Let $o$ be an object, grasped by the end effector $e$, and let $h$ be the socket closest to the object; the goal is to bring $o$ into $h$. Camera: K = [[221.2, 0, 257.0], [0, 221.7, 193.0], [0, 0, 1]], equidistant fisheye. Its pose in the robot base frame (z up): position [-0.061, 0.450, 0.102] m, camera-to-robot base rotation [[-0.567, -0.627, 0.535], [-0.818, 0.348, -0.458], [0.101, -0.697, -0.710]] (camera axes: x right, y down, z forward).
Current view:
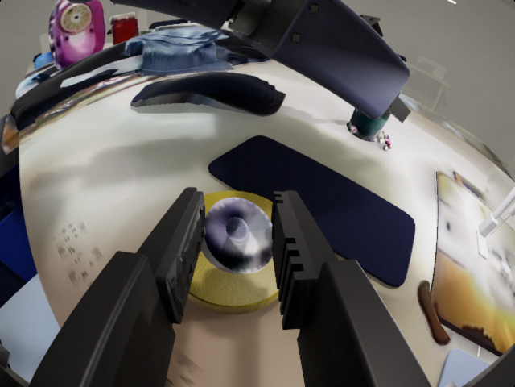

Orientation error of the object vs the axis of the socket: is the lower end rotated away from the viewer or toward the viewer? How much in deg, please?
away, 26.6°
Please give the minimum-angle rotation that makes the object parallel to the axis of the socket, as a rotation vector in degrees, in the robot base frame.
[17, 20, 0]
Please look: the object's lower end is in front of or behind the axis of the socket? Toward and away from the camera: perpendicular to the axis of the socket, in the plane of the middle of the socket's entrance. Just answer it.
in front
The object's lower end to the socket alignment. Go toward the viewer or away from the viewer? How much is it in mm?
away, 15 mm
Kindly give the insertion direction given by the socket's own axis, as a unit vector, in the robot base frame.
[0.00, 0.00, -1.00]
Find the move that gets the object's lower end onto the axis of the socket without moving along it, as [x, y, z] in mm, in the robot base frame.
[14.1, -5.4, 0.0]
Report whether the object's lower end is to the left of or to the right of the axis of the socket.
right
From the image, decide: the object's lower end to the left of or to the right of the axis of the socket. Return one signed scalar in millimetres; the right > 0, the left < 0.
3
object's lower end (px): (241, 239)
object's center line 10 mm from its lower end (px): (240, 236)
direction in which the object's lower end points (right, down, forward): [-0.05, 0.31, 0.95]
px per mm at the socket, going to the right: 2.1
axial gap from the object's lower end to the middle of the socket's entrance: 23 mm
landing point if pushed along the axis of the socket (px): (239, 268)
